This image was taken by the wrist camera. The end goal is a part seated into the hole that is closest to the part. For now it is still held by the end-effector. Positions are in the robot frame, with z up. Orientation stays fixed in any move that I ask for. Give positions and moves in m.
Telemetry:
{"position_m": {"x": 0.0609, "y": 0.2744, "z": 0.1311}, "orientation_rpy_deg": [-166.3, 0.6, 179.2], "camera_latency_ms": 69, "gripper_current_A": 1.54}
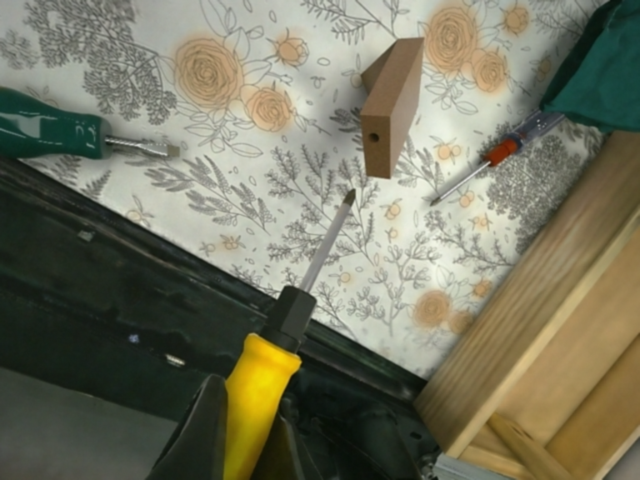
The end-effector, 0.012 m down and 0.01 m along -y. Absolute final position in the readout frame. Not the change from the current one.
{"x": 0.0609, "y": 0.2644, "z": 0.1191}

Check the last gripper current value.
1.54 A
